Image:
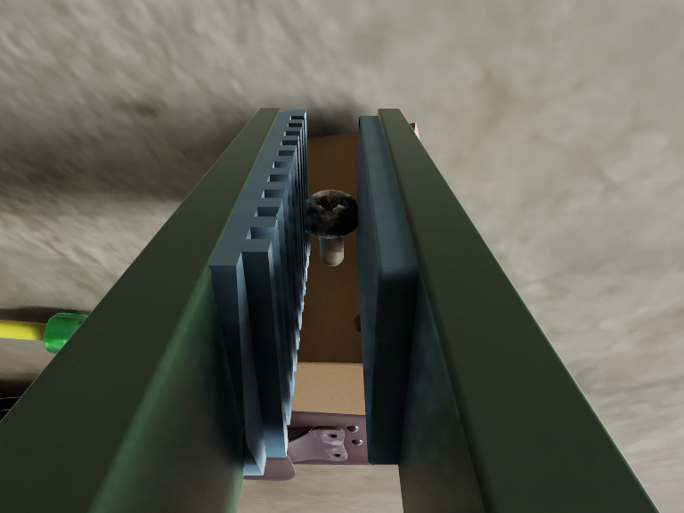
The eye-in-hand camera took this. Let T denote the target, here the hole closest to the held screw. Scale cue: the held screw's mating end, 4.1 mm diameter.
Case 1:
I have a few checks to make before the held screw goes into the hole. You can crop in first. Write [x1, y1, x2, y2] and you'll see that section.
[230, 190, 430, 390]
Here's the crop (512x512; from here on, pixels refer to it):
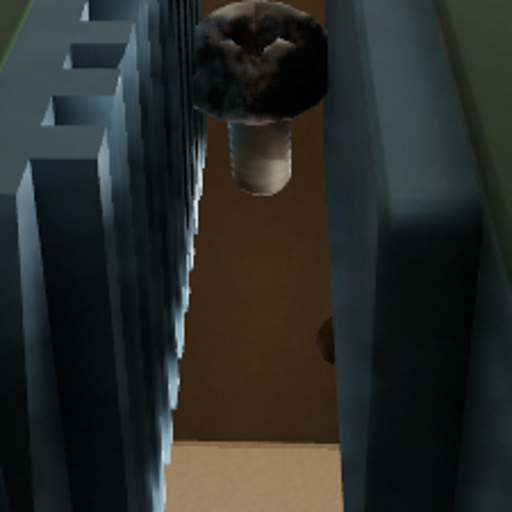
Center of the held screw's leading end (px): [261, 175]
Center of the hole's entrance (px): [347, 337]
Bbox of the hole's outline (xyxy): [316, 309, 379, 366]
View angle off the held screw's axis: 41.0 deg
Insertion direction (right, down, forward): [0.29, 0.63, 0.72]
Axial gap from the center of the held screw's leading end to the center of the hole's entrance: 24 mm
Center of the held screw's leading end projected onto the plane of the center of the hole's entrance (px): [348, 353]
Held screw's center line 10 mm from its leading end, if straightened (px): [214, 78]

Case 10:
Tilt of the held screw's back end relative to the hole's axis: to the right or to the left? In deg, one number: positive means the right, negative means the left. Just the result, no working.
14.8

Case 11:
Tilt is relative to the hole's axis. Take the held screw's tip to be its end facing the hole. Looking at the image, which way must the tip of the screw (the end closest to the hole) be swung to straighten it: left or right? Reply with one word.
right

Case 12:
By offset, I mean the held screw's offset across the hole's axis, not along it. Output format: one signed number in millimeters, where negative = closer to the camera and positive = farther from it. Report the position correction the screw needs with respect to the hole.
2

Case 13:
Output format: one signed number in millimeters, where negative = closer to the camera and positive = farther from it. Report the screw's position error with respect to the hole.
-2
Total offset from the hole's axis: 2 mm
